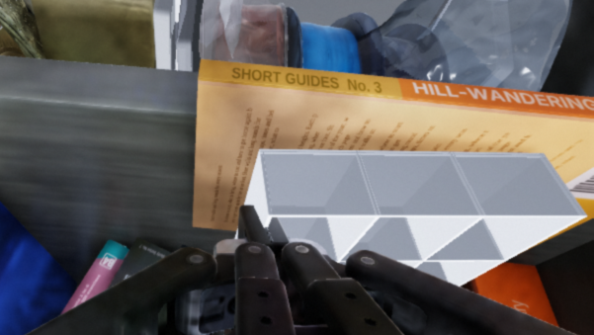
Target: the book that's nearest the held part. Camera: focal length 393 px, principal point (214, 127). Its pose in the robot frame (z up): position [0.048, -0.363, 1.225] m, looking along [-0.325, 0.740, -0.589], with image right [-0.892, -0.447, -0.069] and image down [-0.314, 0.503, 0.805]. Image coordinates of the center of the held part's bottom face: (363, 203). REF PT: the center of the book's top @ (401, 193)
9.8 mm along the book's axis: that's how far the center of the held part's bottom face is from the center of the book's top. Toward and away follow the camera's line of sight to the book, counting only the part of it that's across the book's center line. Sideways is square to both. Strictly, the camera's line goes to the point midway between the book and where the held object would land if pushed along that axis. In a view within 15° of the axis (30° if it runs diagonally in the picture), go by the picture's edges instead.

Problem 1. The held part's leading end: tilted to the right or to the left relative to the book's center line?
Left

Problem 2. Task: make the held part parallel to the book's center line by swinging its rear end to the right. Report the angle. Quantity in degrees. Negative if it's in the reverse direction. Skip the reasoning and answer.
-6

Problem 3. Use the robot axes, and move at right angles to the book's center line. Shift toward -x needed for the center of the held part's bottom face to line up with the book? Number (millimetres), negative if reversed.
22.4

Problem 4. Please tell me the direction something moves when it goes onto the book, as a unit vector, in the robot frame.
[0.00, 0.00, -1.00]

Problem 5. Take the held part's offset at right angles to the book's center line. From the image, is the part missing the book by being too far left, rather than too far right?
Yes

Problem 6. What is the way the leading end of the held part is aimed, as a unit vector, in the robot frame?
[0.07, 0.08, -0.99]

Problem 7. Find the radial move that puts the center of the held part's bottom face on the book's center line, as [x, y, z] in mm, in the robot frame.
[-22.4, -4.8, 0.0]

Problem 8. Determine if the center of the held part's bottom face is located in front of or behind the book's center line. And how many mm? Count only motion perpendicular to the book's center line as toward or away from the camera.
14.1 mm in front

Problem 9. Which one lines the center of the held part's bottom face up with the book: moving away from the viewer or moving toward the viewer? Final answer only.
Away

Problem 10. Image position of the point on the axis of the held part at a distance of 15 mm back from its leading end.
(372, 233)

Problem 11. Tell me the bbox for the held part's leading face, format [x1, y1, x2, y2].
[234, 148, 543, 240]

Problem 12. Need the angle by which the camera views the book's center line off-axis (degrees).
64

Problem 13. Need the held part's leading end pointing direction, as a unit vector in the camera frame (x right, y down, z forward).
[-0.03, -0.78, 0.62]

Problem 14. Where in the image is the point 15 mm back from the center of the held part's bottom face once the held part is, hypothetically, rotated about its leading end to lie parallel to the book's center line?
(368, 233)

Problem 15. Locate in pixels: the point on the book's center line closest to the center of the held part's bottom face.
(405, 211)

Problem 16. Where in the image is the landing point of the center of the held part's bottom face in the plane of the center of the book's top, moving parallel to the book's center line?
(360, 185)

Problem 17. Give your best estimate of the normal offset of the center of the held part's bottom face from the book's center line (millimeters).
22.9

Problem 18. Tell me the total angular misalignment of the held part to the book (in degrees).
6
